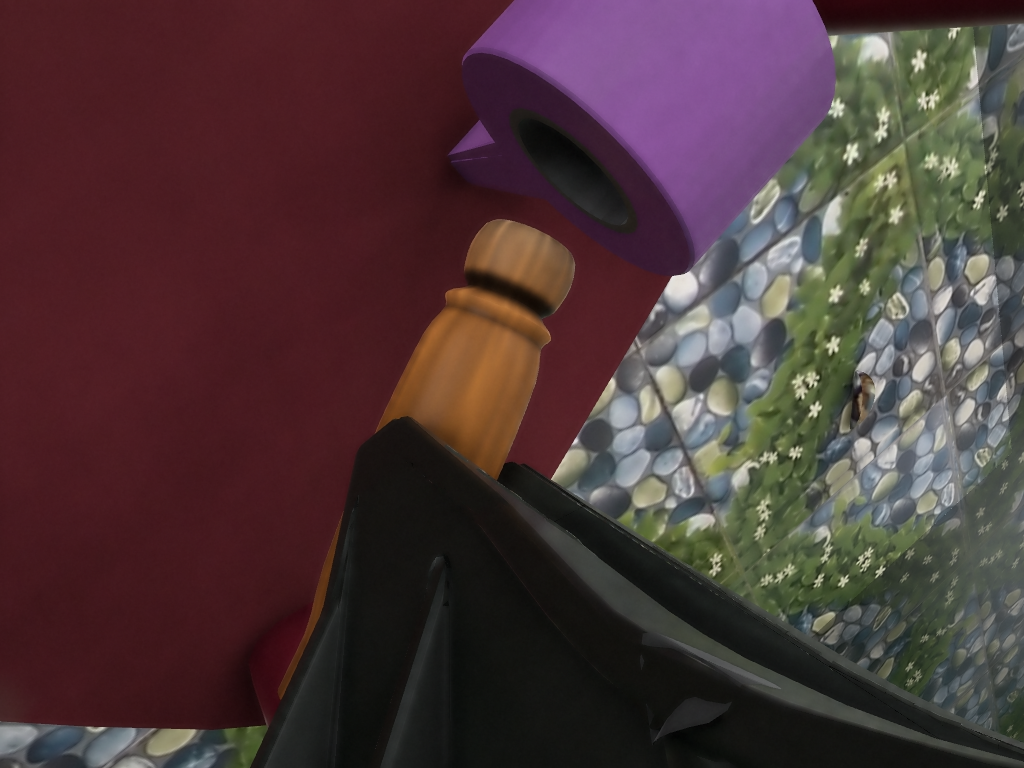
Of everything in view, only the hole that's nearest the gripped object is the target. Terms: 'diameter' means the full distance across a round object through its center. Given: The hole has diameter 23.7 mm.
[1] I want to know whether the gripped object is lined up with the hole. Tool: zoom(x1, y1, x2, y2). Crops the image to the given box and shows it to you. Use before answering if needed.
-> zoom(320, 0, 750, 430)
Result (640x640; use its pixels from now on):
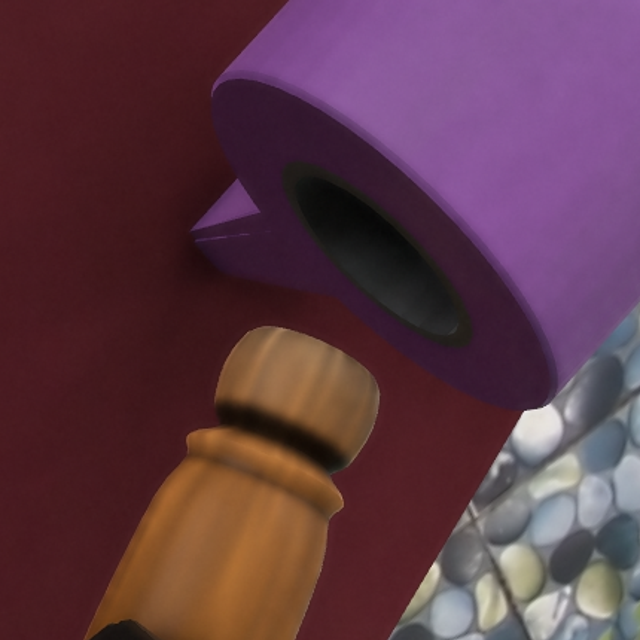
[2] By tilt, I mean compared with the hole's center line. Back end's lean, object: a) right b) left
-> a
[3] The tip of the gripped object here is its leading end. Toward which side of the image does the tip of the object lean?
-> Left
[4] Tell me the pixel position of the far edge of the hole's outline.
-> [356, 281]
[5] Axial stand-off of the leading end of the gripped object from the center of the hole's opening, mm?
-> 12 mm
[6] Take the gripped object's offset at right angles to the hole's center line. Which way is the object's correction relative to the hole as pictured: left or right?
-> Left
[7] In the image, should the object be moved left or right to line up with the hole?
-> Left
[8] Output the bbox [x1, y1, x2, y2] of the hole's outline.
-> [295, 175, 458, 335]
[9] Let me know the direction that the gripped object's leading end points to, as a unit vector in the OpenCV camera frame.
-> [0.40, -0.91, 0.11]
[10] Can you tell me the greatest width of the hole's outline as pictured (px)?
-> 219 px
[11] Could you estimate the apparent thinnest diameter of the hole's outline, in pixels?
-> 65 px
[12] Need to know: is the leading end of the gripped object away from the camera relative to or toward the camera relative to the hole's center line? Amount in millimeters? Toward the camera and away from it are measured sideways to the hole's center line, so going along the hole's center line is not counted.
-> away, 5 mm
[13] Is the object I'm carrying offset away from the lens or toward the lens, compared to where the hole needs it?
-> It's offset away from the lens.
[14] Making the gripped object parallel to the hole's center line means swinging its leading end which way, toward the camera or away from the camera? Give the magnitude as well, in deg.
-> toward, 7°
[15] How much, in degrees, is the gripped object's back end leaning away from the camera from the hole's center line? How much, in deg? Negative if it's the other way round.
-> -7
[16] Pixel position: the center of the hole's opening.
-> [375, 258]
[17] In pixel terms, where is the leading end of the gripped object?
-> [316, 357]
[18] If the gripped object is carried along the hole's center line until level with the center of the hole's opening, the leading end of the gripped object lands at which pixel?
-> [383, 283]
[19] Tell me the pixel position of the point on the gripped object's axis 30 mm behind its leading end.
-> [209, 596]
